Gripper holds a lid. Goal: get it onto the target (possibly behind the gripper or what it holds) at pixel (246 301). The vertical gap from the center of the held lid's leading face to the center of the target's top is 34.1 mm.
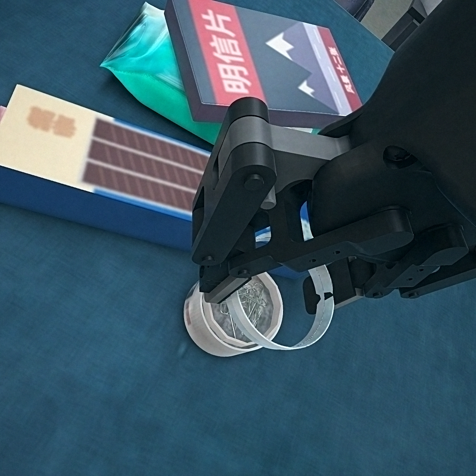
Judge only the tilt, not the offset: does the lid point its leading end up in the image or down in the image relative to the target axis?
Up
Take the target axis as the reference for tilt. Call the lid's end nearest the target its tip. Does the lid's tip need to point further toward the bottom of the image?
Yes
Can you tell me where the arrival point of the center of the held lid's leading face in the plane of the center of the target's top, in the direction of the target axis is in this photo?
(245, 306)
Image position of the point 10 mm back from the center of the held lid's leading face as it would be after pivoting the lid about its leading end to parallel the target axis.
(283, 287)
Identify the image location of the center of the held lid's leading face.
(273, 292)
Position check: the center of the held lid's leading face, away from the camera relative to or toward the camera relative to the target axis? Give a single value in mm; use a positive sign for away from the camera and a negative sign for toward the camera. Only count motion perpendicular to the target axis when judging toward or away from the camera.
-2.1
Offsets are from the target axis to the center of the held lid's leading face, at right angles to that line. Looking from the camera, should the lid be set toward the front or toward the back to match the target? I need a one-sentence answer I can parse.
It should be set toward the back.
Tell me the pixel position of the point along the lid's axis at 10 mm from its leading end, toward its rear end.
(284, 288)
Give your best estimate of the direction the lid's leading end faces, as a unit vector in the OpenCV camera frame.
[-0.47, 0.33, 0.82]
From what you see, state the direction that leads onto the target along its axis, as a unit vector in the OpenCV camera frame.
[-0.41, 0.36, 0.83]
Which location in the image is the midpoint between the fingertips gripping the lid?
(265, 290)
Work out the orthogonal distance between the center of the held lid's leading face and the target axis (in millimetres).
2.9
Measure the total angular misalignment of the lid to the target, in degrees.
3.7
